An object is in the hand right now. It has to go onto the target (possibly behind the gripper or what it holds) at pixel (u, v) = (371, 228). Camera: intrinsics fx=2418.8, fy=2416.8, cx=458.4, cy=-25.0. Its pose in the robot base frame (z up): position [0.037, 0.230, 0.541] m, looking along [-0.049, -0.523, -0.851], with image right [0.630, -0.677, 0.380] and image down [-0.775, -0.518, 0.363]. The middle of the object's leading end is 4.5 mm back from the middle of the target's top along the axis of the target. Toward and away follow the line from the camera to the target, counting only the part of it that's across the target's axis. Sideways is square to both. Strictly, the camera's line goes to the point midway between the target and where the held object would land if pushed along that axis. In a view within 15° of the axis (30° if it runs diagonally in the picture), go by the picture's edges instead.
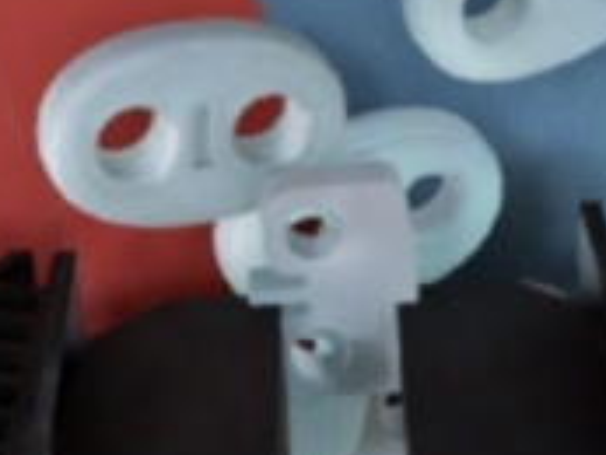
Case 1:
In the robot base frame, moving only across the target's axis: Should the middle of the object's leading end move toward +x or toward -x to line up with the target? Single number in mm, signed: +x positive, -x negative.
3.4
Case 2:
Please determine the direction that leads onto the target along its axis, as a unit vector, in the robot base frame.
[0.00, 0.00, -1.00]
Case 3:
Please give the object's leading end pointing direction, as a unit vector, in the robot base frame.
[0.23, -0.21, -0.95]
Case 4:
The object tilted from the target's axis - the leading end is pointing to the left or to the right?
right
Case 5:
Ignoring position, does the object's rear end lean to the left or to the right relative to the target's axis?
left
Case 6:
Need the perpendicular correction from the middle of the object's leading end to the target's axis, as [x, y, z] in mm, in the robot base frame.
[3.4, -3.4, 0.0]
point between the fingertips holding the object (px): (341,349)
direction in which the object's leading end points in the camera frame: [-0.07, -0.42, 0.91]
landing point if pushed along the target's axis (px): (311,241)
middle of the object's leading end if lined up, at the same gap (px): (392,256)
